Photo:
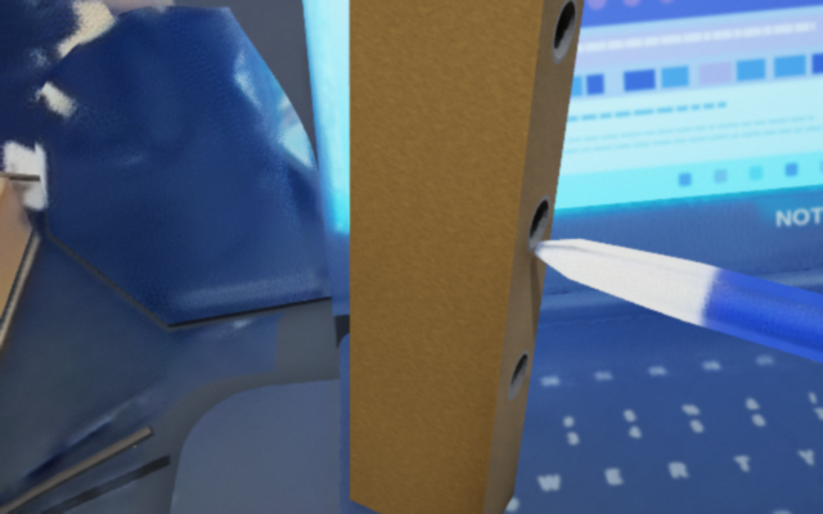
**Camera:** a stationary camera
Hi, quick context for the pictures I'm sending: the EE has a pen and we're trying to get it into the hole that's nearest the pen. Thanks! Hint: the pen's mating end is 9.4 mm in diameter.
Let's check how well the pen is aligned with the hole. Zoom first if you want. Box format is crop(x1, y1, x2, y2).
crop(520, 130, 770, 380)
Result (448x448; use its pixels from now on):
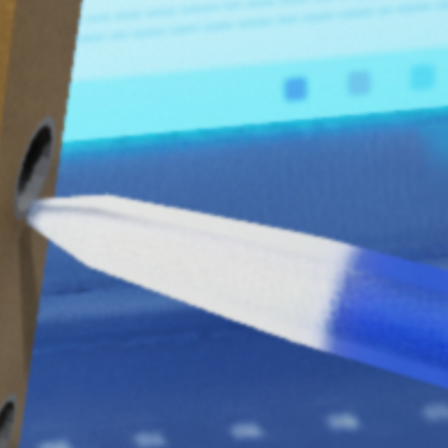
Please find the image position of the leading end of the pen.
(32, 212)
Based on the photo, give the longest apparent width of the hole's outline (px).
90
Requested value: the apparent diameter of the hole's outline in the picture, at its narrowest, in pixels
24
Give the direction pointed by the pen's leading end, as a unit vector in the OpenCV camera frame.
[-0.87, -0.27, 0.42]
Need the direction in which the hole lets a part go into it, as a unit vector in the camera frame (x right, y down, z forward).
[-0.88, -0.28, 0.39]
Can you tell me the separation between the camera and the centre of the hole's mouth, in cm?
18.2 cm
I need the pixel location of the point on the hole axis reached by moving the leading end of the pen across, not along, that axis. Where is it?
(46, 171)
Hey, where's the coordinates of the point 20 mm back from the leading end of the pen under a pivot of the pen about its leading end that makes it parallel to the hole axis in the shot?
(200, 262)
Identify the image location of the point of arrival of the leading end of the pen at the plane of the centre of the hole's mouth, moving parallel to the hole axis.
(20, 208)
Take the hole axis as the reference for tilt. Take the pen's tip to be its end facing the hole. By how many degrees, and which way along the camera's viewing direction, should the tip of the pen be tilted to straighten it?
2° toward the camera
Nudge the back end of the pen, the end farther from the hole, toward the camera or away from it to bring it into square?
Away from it
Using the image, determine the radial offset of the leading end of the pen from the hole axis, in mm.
5.0
